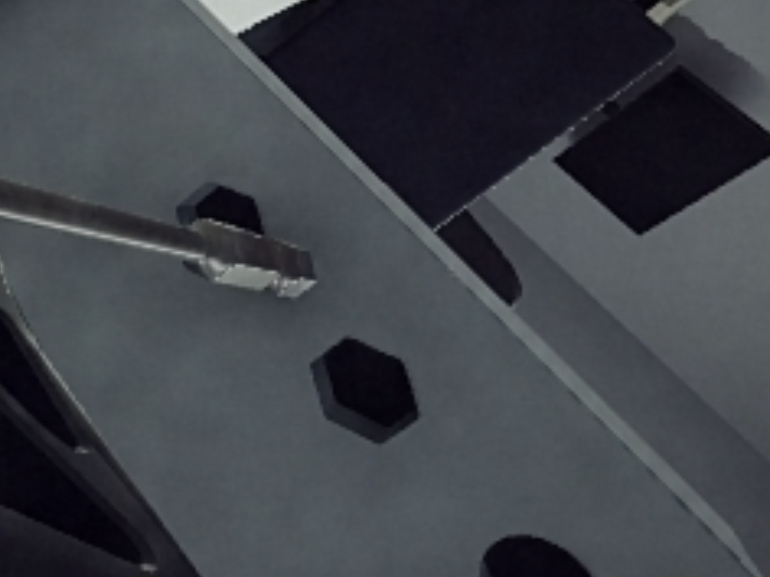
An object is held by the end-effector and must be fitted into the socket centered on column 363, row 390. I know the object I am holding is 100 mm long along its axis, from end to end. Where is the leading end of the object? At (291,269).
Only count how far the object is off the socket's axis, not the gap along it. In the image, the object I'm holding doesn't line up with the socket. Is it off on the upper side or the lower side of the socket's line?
upper
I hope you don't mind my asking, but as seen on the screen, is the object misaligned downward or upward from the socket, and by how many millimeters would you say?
Upward, 16.0 mm
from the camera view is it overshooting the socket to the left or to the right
to the left
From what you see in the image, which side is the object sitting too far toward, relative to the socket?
The left
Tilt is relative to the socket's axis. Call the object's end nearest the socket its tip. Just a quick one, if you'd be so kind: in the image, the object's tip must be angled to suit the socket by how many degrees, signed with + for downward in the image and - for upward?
-9°
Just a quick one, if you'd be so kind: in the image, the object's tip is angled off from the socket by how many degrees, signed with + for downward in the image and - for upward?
+9°
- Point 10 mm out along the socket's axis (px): (353,403)
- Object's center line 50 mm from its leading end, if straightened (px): (193,311)
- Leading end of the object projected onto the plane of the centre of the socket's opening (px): (306,263)
